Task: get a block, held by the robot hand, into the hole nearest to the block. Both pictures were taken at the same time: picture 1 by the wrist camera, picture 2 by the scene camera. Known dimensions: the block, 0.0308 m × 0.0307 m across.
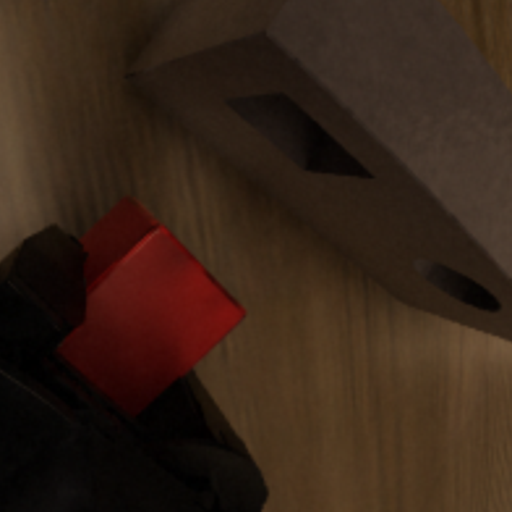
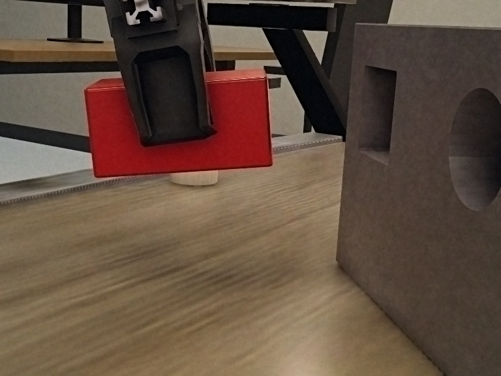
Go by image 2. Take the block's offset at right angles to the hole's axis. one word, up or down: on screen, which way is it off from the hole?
down
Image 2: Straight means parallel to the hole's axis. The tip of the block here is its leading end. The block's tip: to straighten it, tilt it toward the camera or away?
Away, by 11°.
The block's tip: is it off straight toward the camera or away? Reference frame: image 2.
Toward, by 11°.
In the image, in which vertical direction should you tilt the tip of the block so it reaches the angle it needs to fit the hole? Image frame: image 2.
Down
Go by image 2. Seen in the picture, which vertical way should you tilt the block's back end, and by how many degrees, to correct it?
Up, 6°
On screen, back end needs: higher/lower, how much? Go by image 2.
Higher, 6°
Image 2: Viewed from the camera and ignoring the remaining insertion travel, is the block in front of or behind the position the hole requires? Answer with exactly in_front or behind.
behind
